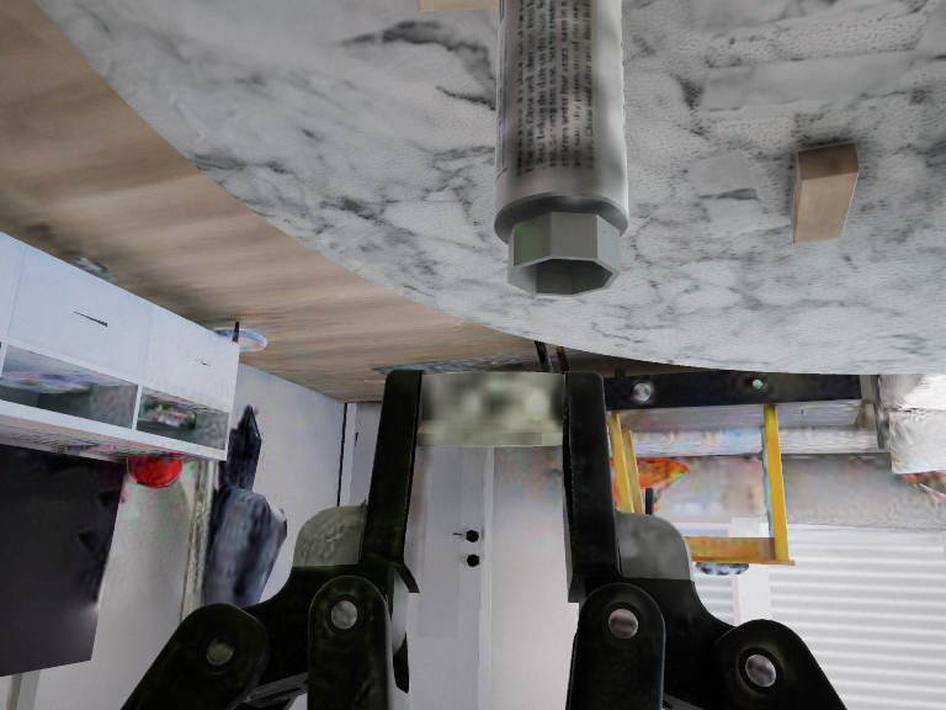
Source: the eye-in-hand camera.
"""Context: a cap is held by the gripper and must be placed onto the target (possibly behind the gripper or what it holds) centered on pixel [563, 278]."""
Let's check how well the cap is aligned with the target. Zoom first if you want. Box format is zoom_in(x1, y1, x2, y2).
zoom_in(240, 120, 650, 530)
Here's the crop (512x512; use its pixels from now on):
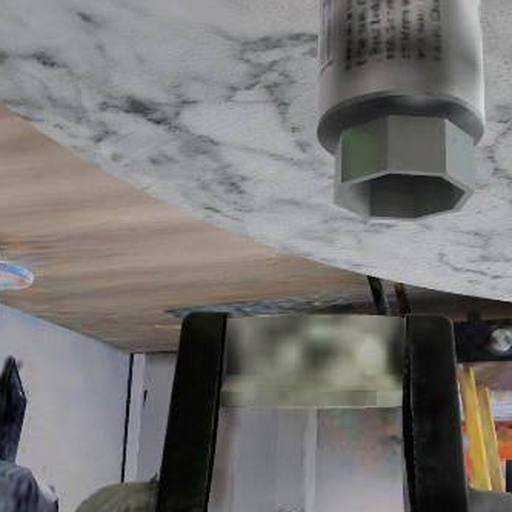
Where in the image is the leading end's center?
[314, 319]
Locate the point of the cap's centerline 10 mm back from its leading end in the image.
[314, 385]
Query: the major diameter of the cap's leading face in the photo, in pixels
185 px
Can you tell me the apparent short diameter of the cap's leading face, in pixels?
12 px
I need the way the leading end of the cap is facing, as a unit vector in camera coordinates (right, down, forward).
[0.00, -1.00, 0.09]
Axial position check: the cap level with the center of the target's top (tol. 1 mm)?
no
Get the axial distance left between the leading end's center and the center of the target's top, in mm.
23.0 mm
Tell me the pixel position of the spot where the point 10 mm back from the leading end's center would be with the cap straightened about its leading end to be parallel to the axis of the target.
[313, 384]
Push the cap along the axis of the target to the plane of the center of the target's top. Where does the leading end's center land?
[317, 180]
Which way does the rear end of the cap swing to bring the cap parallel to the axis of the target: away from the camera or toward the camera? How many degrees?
toward, 10°
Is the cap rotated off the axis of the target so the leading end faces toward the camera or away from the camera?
toward
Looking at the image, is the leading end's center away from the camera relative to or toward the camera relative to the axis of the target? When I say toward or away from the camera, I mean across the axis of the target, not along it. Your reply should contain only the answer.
toward
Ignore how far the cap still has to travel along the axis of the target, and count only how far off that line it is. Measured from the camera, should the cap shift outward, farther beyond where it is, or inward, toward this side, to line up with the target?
Outward
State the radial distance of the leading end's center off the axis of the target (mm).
15.8 mm
